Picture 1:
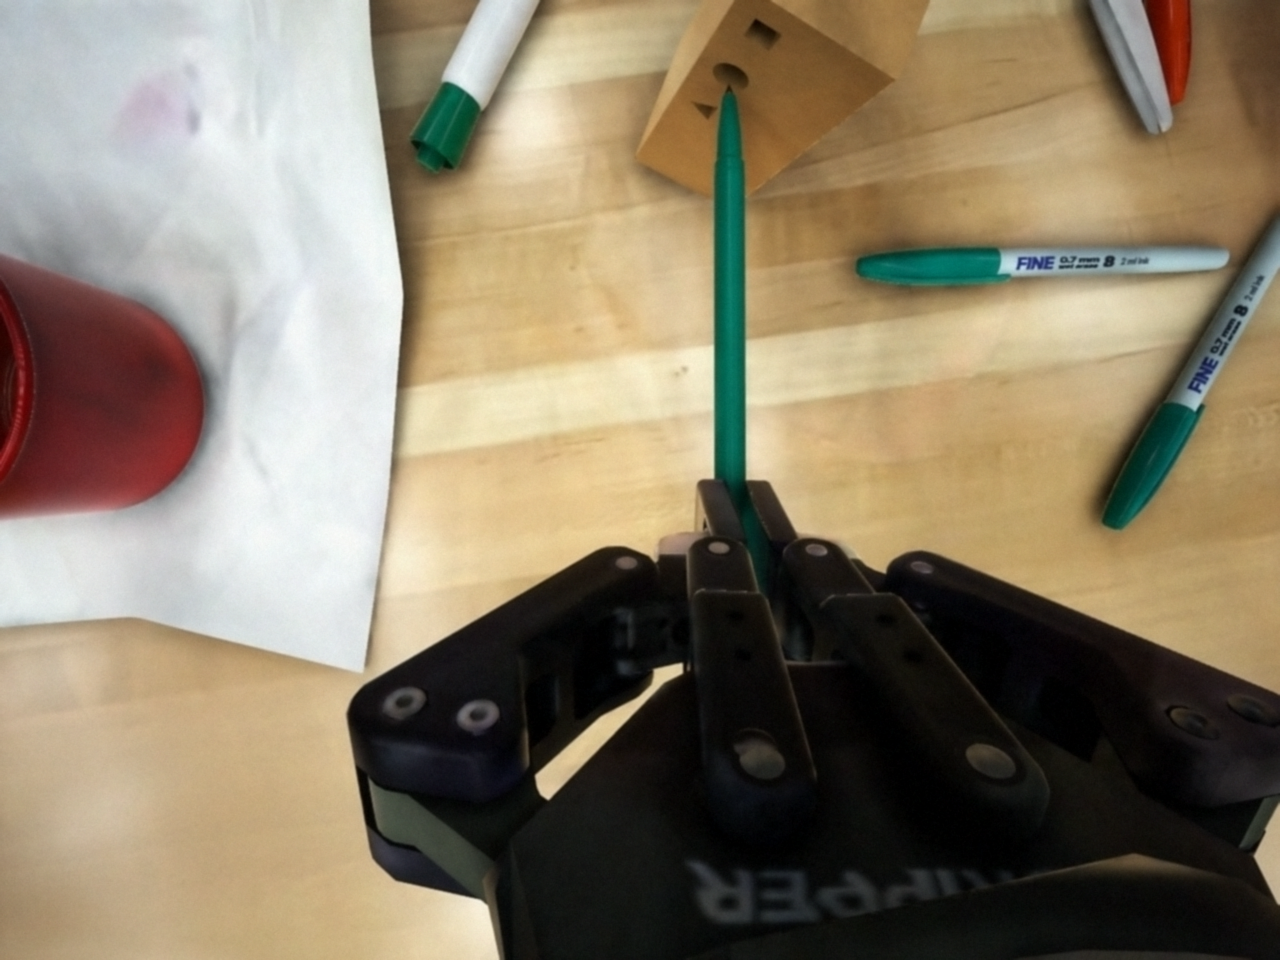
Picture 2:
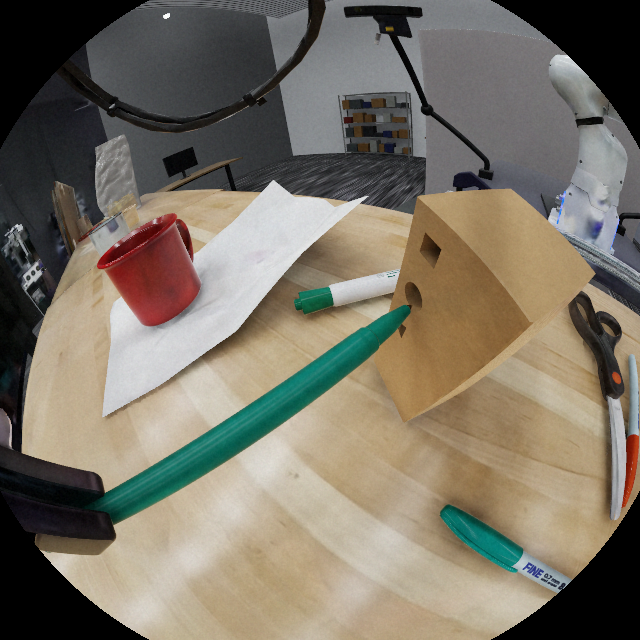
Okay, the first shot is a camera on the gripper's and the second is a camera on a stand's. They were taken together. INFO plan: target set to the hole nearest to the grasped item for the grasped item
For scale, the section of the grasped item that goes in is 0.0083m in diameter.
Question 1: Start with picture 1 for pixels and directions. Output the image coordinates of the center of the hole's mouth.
(730, 76)
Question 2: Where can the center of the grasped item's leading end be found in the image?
(729, 84)
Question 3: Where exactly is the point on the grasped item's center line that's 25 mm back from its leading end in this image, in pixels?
(729, 177)
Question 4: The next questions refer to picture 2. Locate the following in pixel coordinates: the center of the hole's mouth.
(413, 296)
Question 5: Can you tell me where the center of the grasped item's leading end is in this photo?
(411, 304)
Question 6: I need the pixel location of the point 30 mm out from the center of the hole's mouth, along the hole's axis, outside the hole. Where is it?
(326, 327)
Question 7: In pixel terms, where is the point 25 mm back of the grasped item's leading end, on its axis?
(360, 346)
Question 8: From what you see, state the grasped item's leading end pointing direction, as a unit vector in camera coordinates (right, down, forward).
[0.77, -0.49, 0.42]
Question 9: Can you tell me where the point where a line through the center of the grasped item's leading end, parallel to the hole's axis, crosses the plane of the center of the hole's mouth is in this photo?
(412, 304)
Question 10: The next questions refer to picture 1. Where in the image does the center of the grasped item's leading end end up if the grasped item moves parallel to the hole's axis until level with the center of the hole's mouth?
(729, 84)
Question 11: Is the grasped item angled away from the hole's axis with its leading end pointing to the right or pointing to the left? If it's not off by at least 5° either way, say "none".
Left
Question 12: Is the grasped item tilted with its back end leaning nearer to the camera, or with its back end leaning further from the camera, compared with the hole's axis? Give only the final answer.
Nearer
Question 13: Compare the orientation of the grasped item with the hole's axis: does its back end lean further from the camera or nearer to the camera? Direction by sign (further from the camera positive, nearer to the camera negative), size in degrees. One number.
-5.4
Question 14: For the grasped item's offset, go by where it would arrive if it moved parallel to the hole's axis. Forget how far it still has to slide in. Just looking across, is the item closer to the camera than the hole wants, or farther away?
farther away
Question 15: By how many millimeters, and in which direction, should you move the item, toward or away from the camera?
3.3 mm toward the camera
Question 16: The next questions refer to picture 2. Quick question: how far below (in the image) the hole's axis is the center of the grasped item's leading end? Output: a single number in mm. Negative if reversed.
2.3
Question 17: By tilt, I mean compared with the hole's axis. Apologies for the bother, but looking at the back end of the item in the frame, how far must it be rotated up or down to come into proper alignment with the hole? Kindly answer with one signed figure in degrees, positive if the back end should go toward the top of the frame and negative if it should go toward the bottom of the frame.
+13.2°
